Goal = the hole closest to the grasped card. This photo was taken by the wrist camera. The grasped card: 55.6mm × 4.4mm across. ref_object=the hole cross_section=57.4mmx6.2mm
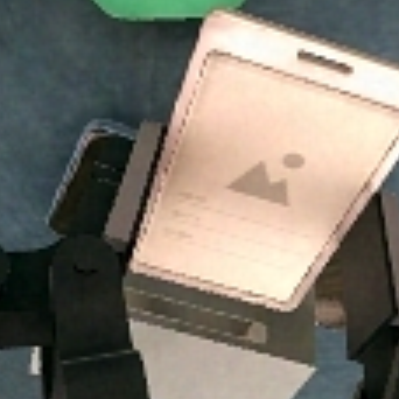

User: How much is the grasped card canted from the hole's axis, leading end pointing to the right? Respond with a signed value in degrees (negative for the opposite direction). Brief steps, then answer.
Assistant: Leading end at (209, 285)
50 mm back along its center line: (262, 178)
If it were straight, that would be at (261, 180)
The difference has a component of 0.6 px to the right
At about 3.84 px/mm, that's 0.6 / 3.84 = 0.2 mm
Its rear end leans asin(0.2 / 50) = 0° that way
=> 0
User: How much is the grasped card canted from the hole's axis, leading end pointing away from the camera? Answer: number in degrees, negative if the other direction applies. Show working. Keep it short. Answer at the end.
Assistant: If it were straight, the grasped card would be seen about 35° from end-on
It's seen about 36° from end-on
Its rear end leans 36 - 35 = 1° further from the camera, so its leading end points nearer to the camera
=> -1
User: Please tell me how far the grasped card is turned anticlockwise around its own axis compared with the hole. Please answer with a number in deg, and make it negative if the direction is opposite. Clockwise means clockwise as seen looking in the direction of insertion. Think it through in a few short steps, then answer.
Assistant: Across its leading end, its midline runs from (125, 263) to (289, 307)
Matched to the hole, that would run from (125, 262) to (289, 307)
So it's rolled about 1° anticlockwise
=> 1
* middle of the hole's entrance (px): (171, 309)
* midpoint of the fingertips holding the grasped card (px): (259, 187)
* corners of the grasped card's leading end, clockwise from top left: (127, 257), (289, 300), (289, 313), (123, 269)
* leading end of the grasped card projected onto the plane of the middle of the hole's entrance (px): (193, 316)
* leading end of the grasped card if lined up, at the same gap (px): (185, 278)
